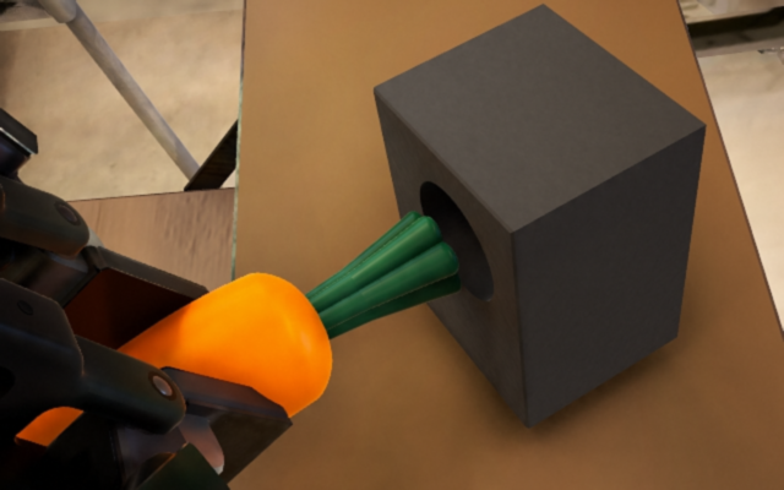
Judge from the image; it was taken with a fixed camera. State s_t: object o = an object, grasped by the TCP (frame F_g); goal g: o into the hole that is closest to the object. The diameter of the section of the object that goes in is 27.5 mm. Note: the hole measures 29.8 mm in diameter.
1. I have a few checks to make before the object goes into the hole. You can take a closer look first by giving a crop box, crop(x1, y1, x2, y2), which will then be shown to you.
crop(130, 100, 520, 490)
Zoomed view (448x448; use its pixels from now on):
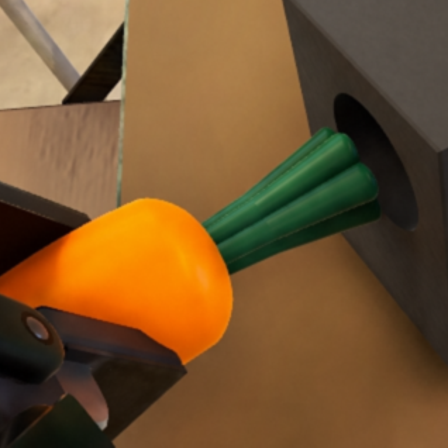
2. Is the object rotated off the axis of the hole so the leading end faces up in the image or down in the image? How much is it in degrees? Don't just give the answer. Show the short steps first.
Leading end at [358, 169]
50 mm back along its center line: [123, 301]
If it were straight, that would be at [121, 298]
The difference has a component of 3.1 px down in the image
At about 5.62 px/mm, that's 3.1 / 5.62 = 0.6 mm
Its back end leans asin(0.6 / 50) = 1° that way, so its leading end points up in the image
So: 1 degree up
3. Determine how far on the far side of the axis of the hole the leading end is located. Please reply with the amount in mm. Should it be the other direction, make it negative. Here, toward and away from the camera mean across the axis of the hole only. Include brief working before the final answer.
Leading end at [358, 169], hole at [374, 162]
Gap along the axis ≈ 4.0 mm
Pushed straight in, it lands at [376, 159]
Its miss has a component of 3.0 px towards the camera
Scale that way ≈ 1.53 px/mm
Offset = 3.0 / 1.53 = 2.0 mm
So: -2.0
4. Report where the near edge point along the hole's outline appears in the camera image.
[395, 151]
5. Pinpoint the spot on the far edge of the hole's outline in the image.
[355, 172]
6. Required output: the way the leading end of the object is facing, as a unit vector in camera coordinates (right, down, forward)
[0.85, -0.47, 0.24]
